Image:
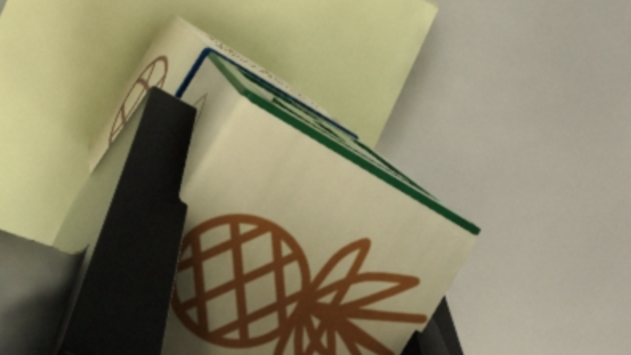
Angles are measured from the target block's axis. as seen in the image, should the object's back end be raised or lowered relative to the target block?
it should be lowered.

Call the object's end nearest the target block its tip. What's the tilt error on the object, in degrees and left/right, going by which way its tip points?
6° right

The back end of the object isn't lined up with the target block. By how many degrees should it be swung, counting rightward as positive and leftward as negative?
+6°

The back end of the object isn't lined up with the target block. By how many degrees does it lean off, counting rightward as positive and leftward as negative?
-6°
